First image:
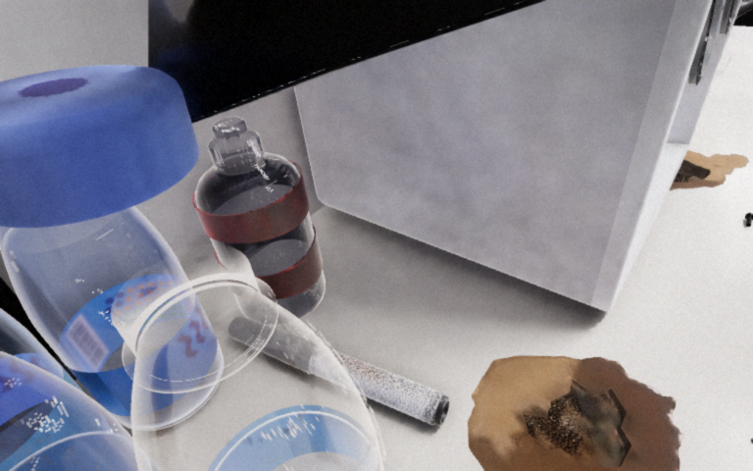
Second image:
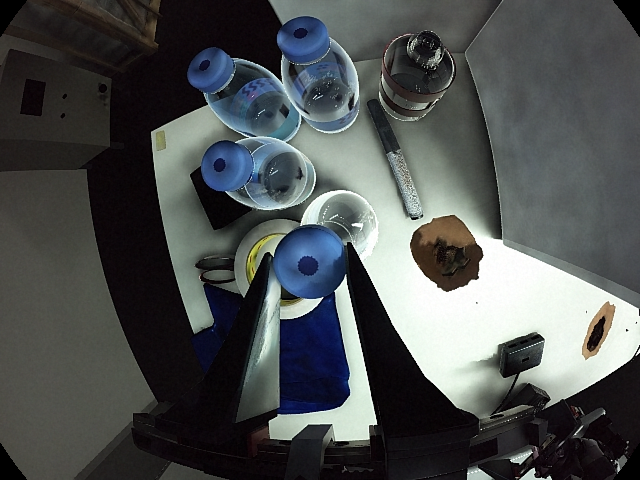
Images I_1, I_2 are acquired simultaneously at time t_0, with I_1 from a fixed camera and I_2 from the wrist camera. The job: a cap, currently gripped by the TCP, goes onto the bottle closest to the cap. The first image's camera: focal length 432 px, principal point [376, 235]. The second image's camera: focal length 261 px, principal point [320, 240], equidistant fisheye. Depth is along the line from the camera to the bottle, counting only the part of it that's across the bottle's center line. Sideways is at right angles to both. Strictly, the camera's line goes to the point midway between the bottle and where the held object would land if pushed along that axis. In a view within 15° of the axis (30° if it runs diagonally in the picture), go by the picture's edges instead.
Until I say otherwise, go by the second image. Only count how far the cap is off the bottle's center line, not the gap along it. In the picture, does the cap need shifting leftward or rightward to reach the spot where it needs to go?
It needs shifting rightward.

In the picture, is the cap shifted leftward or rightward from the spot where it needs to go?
It's shifted leftward.

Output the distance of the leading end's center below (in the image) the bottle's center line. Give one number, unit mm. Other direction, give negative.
0.4

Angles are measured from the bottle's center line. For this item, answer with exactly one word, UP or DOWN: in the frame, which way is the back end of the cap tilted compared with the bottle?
DOWN

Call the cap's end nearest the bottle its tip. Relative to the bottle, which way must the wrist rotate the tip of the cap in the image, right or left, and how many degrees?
Right, 4 degrees

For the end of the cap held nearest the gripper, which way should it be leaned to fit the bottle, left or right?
left
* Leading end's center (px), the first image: [95, 172]
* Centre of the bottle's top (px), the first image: [201, 322]
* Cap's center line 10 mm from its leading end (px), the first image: [66, 109]
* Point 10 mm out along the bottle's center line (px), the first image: [184, 289]
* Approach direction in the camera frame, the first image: [0.10, 0.79, 0.60]
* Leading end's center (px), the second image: [312, 258]
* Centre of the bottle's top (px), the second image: [330, 242]
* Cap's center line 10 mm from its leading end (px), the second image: [309, 264]
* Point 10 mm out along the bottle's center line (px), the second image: [328, 245]
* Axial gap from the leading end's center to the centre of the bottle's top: 38.5 mm
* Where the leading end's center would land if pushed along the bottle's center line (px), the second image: [324, 242]
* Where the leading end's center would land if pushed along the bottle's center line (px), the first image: [185, 333]
